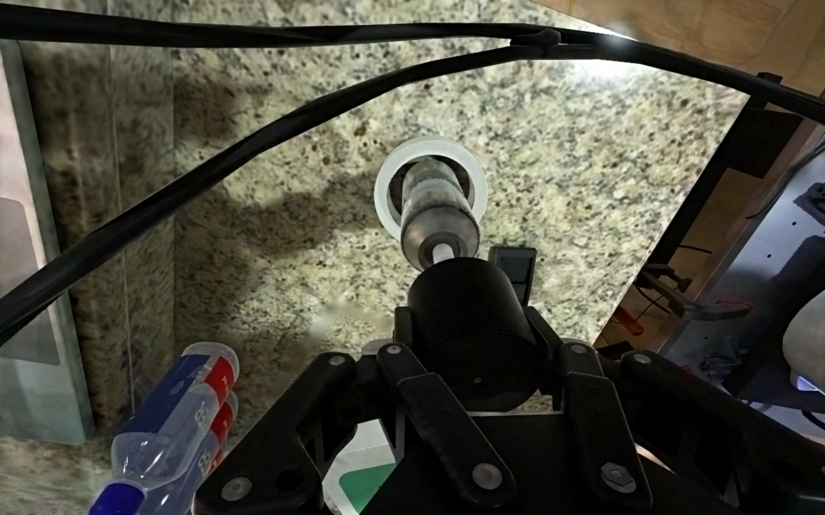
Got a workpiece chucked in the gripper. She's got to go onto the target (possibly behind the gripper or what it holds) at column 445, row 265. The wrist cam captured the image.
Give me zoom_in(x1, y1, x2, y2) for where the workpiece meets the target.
zoom_in(360, 220, 520, 380)
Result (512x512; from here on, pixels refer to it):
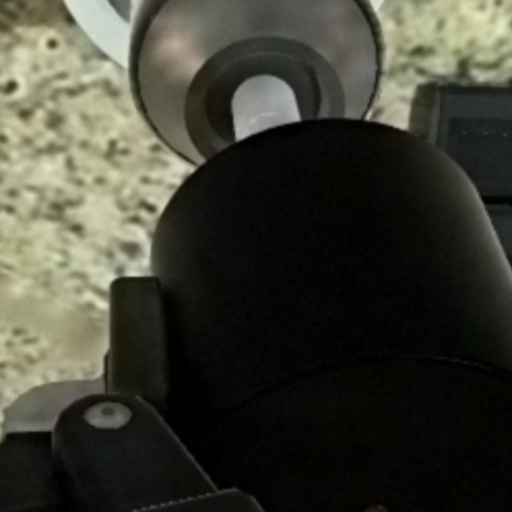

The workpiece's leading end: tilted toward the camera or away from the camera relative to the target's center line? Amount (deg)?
6 deg toward

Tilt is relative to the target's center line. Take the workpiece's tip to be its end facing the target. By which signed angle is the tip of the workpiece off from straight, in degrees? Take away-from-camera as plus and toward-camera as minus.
-6°
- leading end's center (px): [318, 259]

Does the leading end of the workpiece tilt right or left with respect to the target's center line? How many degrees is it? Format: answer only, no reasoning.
0 deg
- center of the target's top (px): [271, 146]
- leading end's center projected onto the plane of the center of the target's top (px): [295, 157]
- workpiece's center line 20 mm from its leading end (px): [339, 352]

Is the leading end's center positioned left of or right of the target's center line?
right

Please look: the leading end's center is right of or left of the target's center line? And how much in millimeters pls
4 mm right
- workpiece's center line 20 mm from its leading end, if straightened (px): [336, 340]
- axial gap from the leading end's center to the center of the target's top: 32 mm

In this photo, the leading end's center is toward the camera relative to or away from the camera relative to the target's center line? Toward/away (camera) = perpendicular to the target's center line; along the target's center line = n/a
away

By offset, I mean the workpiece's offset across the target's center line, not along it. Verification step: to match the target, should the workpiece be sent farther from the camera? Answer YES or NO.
NO

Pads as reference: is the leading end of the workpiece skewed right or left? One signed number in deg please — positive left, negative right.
1
